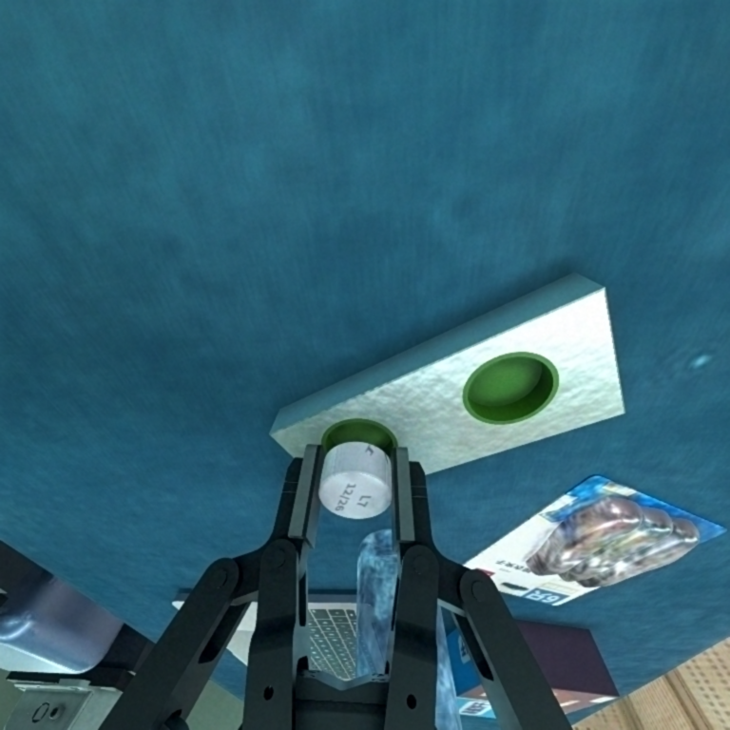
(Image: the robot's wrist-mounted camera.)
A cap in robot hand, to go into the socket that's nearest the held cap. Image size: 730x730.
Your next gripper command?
Tilt the cap's back end 3° farther from the camera, pivoting on its leading end. Then slide it straight in.
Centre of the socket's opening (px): [359, 446]
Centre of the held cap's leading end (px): [357, 465]
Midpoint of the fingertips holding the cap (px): [356, 467]
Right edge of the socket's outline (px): [393, 449]
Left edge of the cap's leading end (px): [324, 462]
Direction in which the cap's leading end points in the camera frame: [0.05, -0.50, 0.86]
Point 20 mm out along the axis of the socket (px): [356, 481]
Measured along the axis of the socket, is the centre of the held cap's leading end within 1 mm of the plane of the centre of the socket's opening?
No
